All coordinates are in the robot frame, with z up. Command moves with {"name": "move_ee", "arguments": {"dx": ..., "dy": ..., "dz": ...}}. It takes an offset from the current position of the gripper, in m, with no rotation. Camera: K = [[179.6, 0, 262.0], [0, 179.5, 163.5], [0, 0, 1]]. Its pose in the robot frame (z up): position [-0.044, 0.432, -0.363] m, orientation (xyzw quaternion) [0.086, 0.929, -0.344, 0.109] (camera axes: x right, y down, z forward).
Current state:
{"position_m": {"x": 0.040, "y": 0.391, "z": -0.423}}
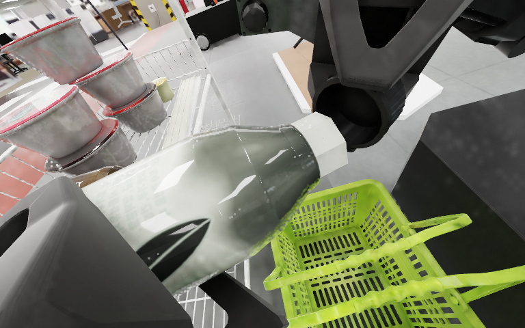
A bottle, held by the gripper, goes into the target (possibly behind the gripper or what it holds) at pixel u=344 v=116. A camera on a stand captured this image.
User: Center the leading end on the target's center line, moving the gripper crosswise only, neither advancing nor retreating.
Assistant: {"name": "move_ee", "arguments": {"dx": -0.001, "dy": 0.001, "dz": 0.008}}
